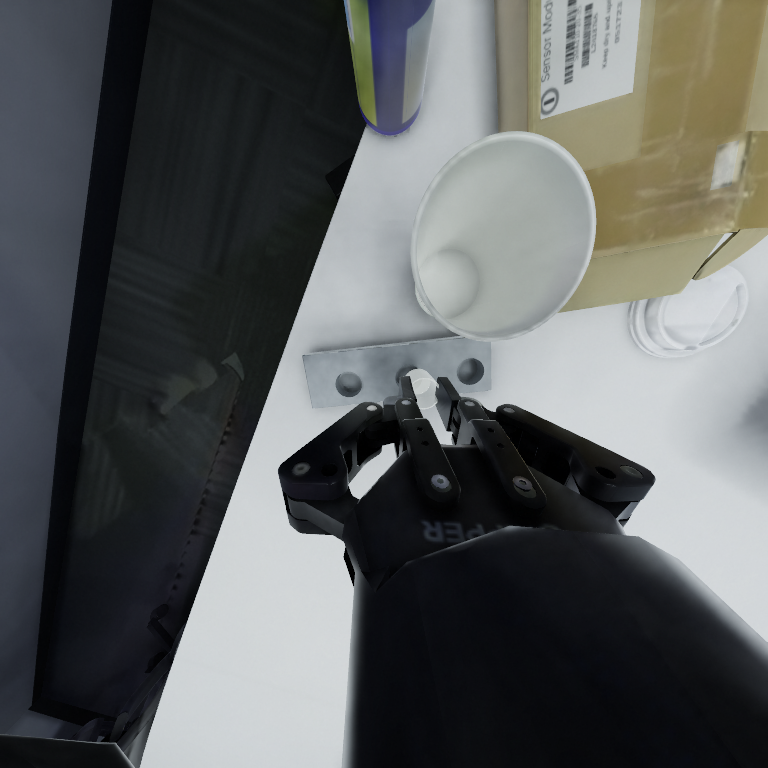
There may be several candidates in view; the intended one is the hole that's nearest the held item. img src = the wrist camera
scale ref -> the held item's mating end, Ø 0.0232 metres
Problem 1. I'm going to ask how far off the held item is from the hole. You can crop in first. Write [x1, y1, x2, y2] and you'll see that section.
[380, 330, 480, 430]
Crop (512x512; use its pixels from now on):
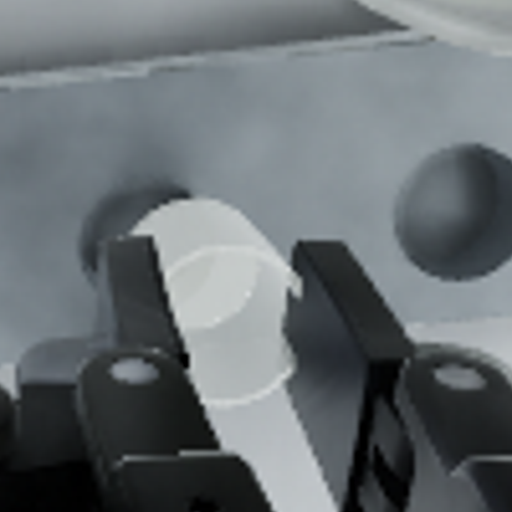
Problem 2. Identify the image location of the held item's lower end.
(192, 266)
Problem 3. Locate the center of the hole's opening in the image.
(147, 247)
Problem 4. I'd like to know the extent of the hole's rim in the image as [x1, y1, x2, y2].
[78, 179, 216, 313]
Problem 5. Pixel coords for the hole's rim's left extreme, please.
(78, 246)
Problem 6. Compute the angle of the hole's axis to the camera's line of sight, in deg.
13°
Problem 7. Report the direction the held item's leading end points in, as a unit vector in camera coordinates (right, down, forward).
[-0.02, -0.30, 0.95]
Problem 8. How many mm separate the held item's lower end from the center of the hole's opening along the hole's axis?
Hard to tell when looking along the axis: about 14 to 37 mm. A side view would help.
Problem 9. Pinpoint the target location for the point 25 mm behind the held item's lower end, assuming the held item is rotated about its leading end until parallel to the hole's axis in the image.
(213, 306)
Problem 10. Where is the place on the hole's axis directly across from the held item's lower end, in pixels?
(161, 282)
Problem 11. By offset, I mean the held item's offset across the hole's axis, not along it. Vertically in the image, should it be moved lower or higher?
Lower
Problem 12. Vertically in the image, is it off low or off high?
High
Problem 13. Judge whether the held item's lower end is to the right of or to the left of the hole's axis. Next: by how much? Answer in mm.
Right, 5 mm
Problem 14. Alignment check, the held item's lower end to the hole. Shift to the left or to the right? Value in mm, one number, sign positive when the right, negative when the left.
-5
